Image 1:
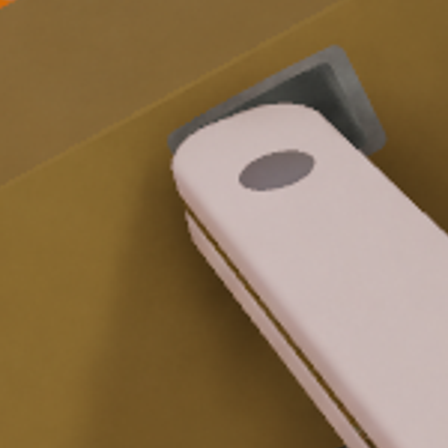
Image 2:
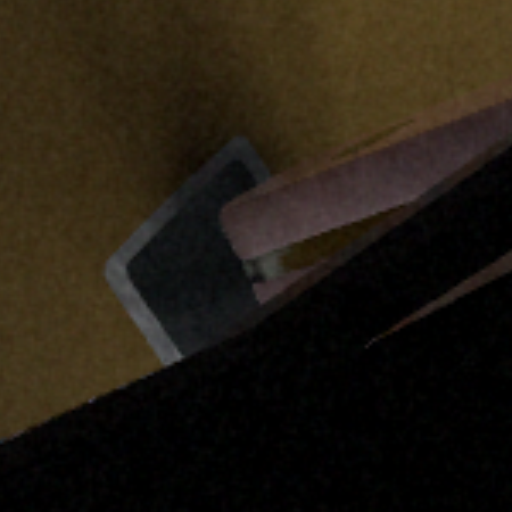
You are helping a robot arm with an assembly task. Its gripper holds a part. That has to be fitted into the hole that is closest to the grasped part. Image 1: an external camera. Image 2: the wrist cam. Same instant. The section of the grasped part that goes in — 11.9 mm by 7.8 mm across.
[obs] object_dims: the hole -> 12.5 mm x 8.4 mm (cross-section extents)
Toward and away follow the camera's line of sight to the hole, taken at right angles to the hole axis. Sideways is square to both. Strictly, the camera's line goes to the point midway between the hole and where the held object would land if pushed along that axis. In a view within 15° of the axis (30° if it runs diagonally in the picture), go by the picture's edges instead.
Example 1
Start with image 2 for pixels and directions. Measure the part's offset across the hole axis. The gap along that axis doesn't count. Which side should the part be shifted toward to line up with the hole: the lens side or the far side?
the lens side

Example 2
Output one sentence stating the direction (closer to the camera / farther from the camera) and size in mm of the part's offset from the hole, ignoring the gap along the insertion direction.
The part is 4 mm farther from the camera.

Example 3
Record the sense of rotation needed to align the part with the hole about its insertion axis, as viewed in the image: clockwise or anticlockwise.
anticlockwise

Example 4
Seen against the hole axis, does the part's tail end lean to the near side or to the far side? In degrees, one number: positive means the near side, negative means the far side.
7.6
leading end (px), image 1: [236, 157]
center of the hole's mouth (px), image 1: [277, 140]
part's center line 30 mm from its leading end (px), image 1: [392, 333]
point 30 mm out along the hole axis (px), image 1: [380, 327]
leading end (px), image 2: [282, 244]
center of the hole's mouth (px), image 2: [221, 266]
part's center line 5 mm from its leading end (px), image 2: [334, 225]
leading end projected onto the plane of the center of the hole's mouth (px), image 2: [262, 252]
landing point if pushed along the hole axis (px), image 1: [232, 148]
